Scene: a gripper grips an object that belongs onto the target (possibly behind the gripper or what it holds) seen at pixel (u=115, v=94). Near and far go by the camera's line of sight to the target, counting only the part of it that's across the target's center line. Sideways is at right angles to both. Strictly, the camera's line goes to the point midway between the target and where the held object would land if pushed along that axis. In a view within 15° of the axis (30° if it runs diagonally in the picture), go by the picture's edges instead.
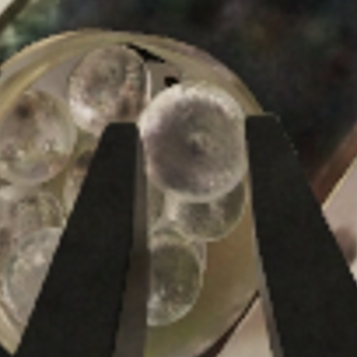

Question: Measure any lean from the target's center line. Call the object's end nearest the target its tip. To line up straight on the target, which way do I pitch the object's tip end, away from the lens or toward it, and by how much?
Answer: Toward the lens, 23.8°
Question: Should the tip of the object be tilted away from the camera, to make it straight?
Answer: No
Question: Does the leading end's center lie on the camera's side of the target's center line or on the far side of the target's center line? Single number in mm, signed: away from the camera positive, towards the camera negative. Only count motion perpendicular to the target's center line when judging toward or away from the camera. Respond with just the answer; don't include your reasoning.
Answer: 0.2
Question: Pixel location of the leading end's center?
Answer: (195, 140)
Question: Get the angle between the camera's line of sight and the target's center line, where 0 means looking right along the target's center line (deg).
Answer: 20.6
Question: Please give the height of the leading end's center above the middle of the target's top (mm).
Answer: 34.7
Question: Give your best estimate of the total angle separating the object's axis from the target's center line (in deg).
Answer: 24.6
